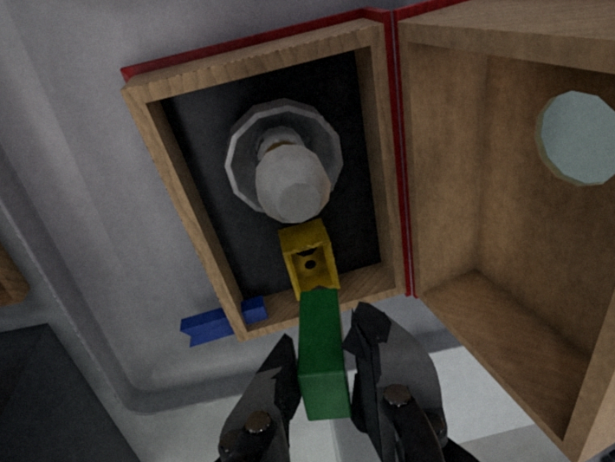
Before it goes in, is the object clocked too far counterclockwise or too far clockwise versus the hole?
clockwise

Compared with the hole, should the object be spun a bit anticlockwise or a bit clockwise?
anticlockwise

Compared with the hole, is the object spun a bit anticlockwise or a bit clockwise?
clockwise

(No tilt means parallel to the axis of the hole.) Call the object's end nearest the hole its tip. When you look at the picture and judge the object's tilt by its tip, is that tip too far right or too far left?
The tip is too far right.

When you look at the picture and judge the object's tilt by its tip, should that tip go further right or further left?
The tip should go further left.

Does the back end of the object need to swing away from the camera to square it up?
Yes

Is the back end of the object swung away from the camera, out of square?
No

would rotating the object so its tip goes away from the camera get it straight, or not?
no
